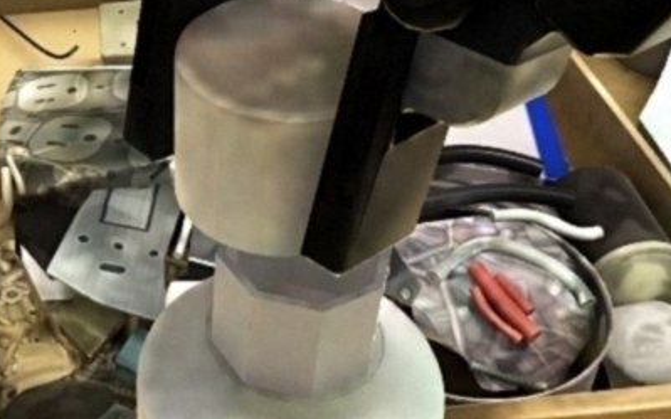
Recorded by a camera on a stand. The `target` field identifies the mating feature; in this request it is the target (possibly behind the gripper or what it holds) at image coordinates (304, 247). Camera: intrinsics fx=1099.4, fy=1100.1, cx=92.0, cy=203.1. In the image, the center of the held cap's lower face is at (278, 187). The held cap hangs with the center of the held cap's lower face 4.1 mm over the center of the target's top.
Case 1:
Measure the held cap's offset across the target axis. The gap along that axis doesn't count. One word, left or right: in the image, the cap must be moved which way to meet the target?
right

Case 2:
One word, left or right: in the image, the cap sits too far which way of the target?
left

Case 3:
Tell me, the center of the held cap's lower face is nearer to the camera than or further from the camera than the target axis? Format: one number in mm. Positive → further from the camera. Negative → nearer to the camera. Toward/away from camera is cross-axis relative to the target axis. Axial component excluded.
8.6

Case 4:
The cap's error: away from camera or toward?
Away from the camera.

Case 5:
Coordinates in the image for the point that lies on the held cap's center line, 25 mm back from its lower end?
(289, 51)

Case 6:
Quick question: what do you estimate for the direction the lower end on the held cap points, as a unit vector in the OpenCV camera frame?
[0.05, 0.76, 0.65]

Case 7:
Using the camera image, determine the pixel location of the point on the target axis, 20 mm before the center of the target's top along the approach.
(318, 143)

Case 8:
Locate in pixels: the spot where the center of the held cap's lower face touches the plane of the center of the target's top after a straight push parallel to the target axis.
(276, 206)

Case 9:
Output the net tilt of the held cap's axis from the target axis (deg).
0.9 degrees
